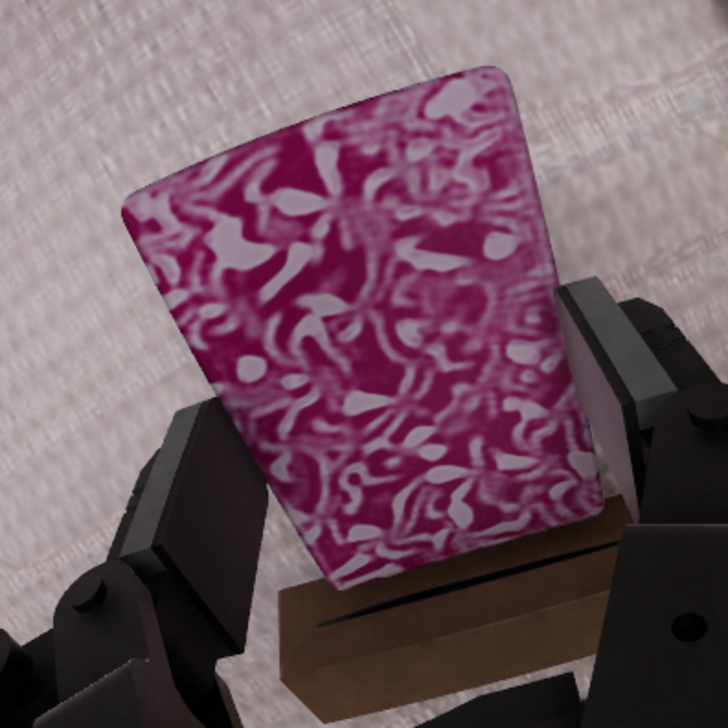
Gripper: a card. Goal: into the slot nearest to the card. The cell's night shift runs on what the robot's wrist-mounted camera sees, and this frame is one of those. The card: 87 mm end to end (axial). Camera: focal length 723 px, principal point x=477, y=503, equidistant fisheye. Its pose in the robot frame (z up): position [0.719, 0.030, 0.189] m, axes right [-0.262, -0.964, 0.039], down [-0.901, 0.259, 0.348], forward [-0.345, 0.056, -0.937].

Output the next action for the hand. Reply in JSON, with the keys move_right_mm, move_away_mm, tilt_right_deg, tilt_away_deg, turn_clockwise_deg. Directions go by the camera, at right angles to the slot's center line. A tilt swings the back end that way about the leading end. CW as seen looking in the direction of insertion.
{"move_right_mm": 0.1, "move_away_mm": -2.4, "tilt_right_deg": 1, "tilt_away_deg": -6, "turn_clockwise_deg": 0}

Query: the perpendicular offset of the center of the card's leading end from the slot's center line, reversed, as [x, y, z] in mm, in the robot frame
[-1.2, -0.4, 2.1]

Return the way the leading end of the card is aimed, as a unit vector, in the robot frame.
[-0.92, -0.03, -0.39]

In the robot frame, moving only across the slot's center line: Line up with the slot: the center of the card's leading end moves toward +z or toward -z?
+z
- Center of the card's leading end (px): x=468, y=553
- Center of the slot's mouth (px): x=479, y=579
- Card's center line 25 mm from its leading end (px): x=431, y=461
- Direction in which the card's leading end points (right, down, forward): [0.25, 0.69, 0.68]
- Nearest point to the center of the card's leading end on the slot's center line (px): x=472, y=562
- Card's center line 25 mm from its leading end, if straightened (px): x=436, y=470
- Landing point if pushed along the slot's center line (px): x=475, y=570
